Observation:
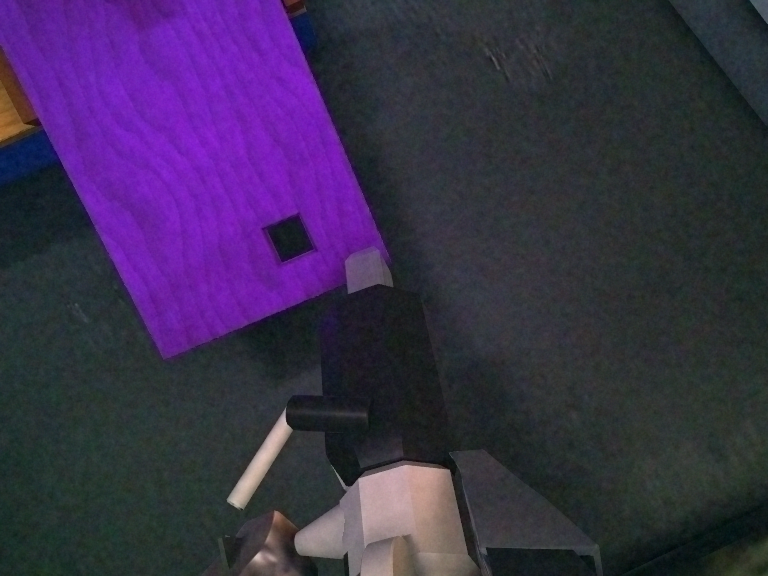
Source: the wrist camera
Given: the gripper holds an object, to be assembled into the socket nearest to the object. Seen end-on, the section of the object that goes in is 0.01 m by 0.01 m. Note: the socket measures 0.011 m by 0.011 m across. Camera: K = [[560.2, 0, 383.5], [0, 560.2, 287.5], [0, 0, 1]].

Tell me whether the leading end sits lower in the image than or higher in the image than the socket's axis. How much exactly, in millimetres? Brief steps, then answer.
Leading end at x=366, y=258, socket at x=288, y=240
Gap along the axis ≈ 6.0 mm
Pushed straight in, it lands at x=366, y=255
Its miss has a component of 15.6 px down in the image
Scale that way ≈ 3.48 px/mm
Offset = 15.6 / 3.48 = 4.5 mm
So: 4.5 mm lower
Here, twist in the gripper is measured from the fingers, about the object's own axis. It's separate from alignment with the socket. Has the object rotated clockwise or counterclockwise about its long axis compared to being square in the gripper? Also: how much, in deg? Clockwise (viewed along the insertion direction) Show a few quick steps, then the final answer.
Across its leading end, its midline runs from x=353, y=263 to x=380, y=253
Square in the fingers, that would run from x=353, y=263 to x=380, y=253
So it's rolled about 0°
So: 0°
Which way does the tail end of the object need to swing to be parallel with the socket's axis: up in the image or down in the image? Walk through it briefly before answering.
Leading end at x=366, y=258
50 mm back along its center line: x=389, y=413
If it were straight, that would be at x=366, y=292
The difference has a component of 135.3 px down in the image
At about 4.75 px/mm, that's 135.3 / 4.75 = 28.5 mm
Its tail end leans asin(28.5 / 50) = 35° that way, so its leading end points up in the image
So: Up
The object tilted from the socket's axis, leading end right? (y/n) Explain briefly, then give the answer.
Leading end at x=366, y=258
50 mm back along its center line: x=389, y=413
If it were straight, that would be at x=366, y=292
The difference has a component of 24.1 px right
At about 4.94 px/mm, that's 24.1 / 4.94 = 4.9 mm
Its tail end leans asin(4.9 / 50) = 6° that way, so its leading end points left
So: No
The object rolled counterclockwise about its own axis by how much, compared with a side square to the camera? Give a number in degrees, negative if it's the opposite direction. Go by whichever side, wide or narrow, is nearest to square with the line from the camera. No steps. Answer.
15
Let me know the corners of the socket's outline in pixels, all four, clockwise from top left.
x=261, y=229, x=298, y=213, x=315, y=251, x=278, y=266
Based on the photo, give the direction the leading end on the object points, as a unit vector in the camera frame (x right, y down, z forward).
[-0.12, -0.71, 0.70]
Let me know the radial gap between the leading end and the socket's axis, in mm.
22.7
